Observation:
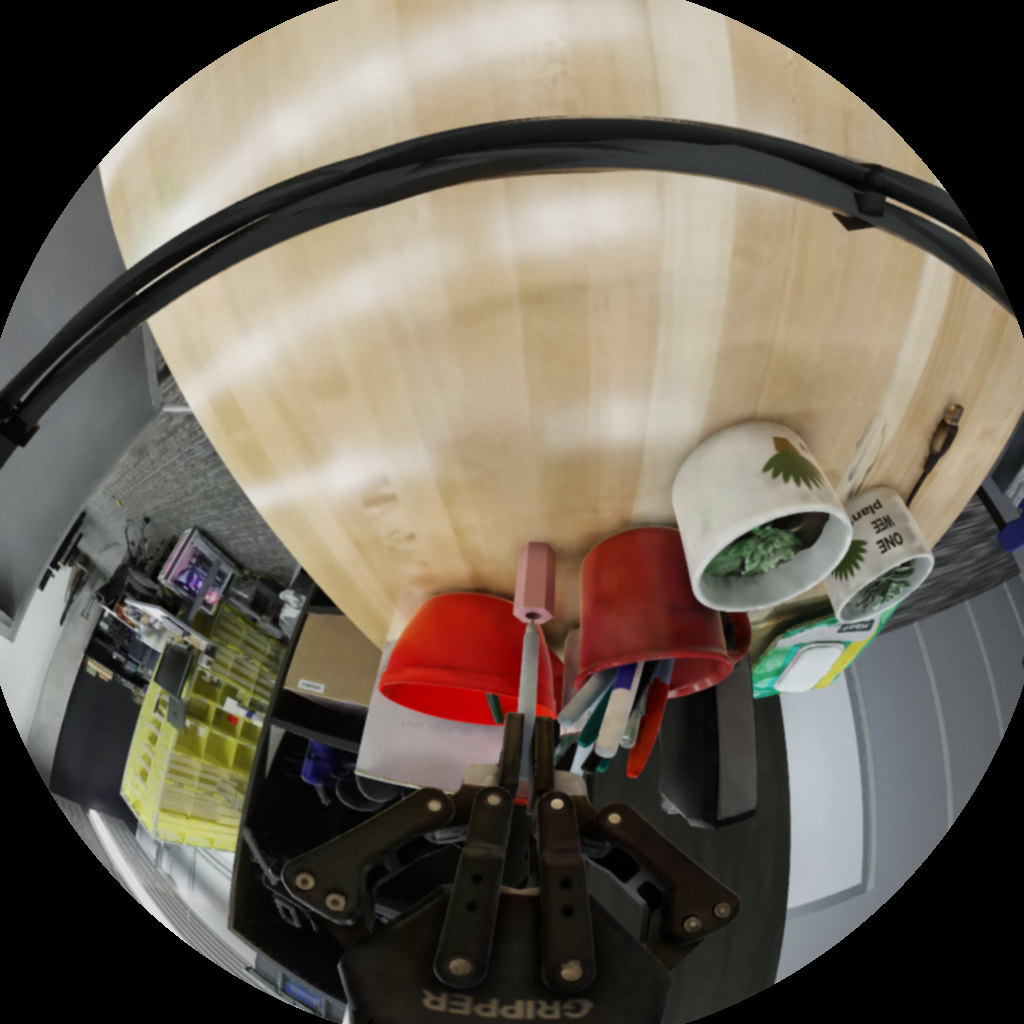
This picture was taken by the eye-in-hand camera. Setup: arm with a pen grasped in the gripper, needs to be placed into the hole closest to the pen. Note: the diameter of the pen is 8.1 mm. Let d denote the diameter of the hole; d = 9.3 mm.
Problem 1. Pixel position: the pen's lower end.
(532, 618)
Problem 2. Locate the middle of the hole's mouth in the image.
(533, 615)
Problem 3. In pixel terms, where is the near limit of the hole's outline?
(533, 612)
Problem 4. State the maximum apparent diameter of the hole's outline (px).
17 px
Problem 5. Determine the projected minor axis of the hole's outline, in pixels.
7 px
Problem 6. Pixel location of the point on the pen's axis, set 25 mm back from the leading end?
(530, 652)
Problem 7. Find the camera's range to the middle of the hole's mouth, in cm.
21.0 cm
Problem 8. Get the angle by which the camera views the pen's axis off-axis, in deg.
45°
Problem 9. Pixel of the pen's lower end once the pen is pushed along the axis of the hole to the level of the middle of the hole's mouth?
(532, 616)
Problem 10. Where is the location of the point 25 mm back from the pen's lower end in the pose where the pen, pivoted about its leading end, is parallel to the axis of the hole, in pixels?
(529, 660)
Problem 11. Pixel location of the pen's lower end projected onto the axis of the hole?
(533, 618)
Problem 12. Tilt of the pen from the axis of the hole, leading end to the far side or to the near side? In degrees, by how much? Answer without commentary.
Far side, 19°
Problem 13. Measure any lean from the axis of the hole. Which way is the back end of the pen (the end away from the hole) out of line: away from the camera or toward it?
Toward it
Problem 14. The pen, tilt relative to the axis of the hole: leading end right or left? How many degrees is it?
Left, 1°
